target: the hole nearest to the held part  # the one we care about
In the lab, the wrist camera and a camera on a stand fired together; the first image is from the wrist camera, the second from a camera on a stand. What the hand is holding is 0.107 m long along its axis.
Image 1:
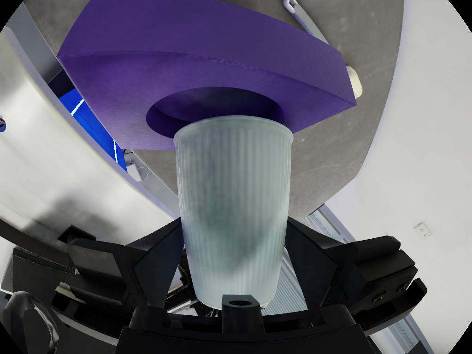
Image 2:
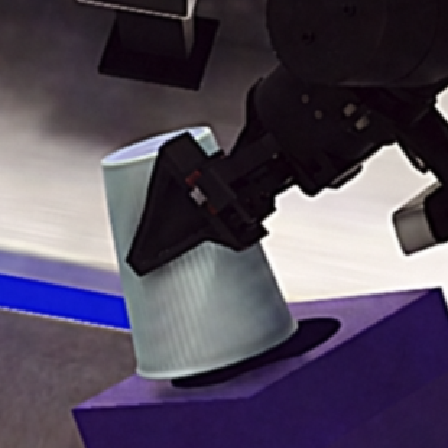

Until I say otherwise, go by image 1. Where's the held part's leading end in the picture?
[232, 141]
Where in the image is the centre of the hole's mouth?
[214, 124]
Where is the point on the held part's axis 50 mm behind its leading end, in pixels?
[233, 213]
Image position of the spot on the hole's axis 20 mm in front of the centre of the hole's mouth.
[214, 154]
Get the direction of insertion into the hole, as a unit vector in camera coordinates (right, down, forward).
[-0.03, -1.00, 0.10]
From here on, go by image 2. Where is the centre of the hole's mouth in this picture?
[255, 351]
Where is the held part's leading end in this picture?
[218, 349]
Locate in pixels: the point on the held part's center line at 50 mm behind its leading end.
[189, 254]
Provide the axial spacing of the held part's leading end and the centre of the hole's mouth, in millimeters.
8 mm
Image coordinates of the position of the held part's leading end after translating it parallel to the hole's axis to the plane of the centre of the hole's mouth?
[224, 364]
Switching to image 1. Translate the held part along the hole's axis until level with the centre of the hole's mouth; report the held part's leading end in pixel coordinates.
[232, 130]
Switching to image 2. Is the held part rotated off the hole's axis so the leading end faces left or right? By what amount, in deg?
Left, 3°
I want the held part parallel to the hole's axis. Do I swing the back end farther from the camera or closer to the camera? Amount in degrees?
Farther, 1°
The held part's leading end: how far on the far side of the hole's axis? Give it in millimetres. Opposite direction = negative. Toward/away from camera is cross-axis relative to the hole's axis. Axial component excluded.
-3
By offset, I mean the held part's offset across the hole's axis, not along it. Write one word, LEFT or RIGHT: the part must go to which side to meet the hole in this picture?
RIGHT
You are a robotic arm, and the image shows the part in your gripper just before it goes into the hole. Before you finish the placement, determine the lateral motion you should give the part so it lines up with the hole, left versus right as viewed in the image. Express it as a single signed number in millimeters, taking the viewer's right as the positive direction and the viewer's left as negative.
+17 mm
